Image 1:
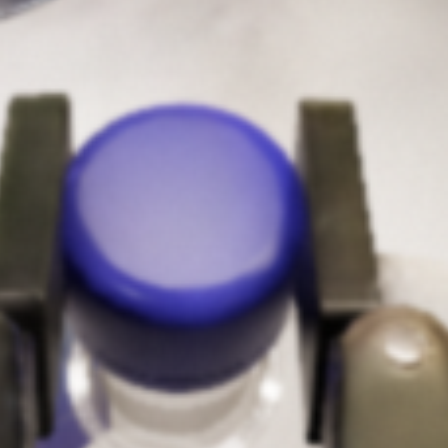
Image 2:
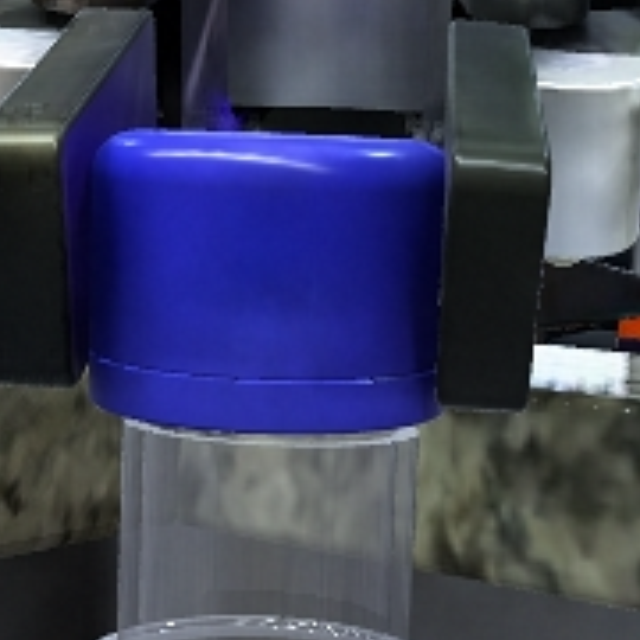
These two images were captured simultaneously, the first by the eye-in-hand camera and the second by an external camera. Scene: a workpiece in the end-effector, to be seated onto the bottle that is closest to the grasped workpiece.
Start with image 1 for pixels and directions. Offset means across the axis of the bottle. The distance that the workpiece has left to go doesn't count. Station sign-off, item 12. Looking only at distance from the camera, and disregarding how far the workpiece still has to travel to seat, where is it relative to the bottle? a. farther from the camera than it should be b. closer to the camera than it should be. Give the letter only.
a
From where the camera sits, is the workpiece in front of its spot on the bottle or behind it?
behind
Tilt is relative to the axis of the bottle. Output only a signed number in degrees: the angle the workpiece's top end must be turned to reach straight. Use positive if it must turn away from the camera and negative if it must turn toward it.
-3
